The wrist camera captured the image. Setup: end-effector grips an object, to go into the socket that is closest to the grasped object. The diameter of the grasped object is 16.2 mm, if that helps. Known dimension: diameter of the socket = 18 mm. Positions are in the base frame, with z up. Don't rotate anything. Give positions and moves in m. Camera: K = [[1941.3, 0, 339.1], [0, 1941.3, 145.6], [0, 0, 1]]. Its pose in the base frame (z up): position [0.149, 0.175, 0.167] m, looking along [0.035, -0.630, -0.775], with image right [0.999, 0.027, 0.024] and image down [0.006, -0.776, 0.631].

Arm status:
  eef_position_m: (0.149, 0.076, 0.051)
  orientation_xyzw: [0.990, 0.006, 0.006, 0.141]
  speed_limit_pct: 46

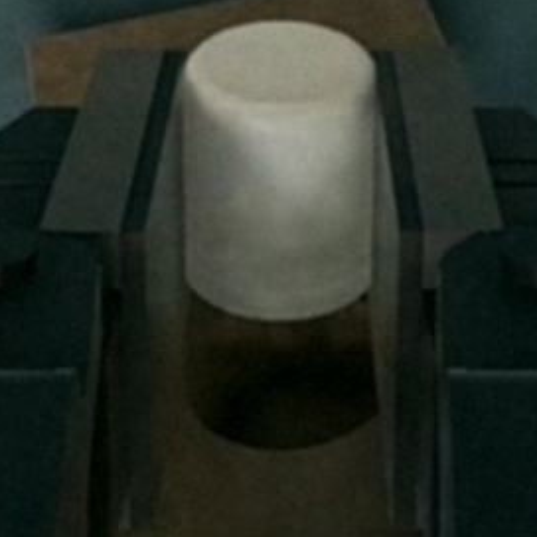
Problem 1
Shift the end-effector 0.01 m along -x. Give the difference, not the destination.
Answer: (-0.010, 0.000, 0.000)
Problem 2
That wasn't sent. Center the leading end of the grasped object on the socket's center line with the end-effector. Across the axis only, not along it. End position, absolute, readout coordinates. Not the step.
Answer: (0.149, 0.076, 0.058)
